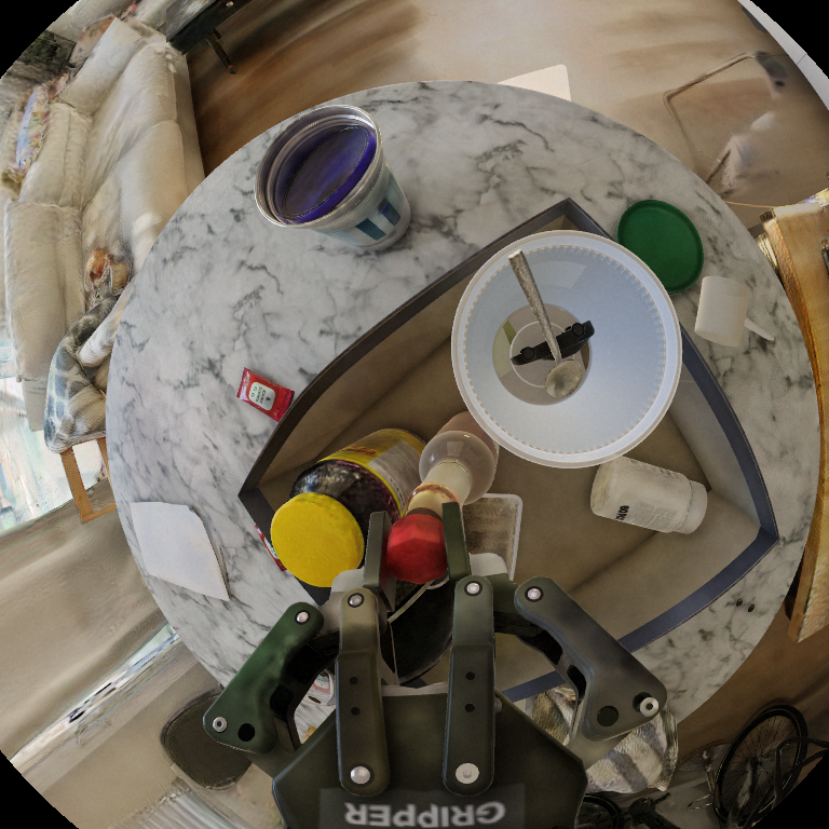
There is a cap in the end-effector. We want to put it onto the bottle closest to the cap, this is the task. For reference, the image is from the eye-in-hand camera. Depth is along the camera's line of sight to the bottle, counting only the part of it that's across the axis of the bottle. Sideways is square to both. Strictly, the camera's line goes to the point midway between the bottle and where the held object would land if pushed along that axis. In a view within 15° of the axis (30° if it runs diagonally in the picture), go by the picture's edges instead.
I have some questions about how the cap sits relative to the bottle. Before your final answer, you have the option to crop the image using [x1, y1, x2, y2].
[370, 490, 480, 600]
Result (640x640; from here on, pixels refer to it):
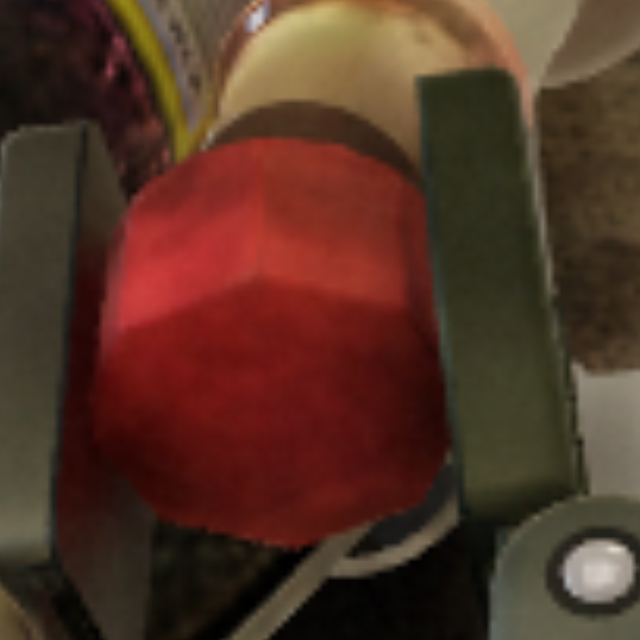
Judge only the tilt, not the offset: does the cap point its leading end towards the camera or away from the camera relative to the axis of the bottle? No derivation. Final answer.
towards
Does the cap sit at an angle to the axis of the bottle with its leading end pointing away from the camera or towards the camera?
towards
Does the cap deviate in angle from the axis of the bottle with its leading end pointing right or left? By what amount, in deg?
left, 18 deg
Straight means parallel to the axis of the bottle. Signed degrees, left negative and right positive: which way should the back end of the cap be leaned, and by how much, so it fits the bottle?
-18°
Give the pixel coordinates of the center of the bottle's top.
x=308, y=212
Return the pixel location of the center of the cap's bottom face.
x=281, y=276
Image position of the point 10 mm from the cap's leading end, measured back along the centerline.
x=278, y=375
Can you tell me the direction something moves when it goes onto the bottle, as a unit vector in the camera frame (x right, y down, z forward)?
[0.26, -0.15, 0.95]
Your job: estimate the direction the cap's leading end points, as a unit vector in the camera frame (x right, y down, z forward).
[0.03, -0.38, 0.93]
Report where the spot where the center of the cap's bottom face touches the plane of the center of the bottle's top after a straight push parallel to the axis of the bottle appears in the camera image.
x=315, y=217
